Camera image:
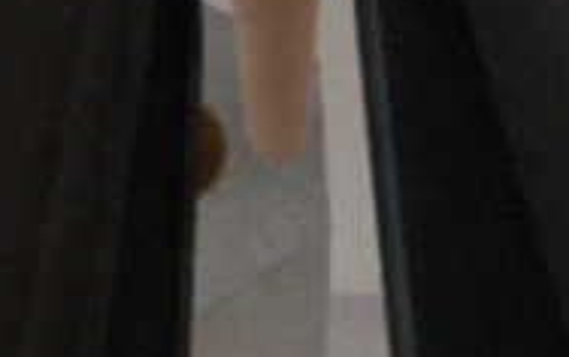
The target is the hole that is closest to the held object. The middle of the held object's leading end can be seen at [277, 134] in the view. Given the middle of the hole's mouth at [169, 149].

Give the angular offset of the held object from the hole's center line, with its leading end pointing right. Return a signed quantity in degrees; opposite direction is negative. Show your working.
Leading end at [277, 134]
20 mm back along its center line: [276, 52]
If it were straight, that would be at [273, 53]
The difference has a component of 2.4 px right
At about 15.18 px/mm, that's 2.4 / 15.18 = 0.2 mm
Its back end leans asin(0.2 / 20) = 1° that way, so its leading end points left
Answer: -1
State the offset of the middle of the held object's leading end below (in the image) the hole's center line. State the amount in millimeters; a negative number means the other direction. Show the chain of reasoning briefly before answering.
Leading end at [277, 134], hole at [169, 149]
Gap along the axis ≈ 11.0 mm
Pushed straight in, it lands at [279, 171]
Its miss has a component of 22.7 px toward the bottom of the picture
Scale that way ≈ 12.53 px/mm
Offset = 22.7 / 12.53 = 1.8 mm
Answer: +1.8
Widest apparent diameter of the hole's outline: 107 px
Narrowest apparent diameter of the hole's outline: 102 px
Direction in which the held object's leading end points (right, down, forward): [0.03, 0.42, 0.91]
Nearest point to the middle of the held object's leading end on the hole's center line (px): [161, 111]
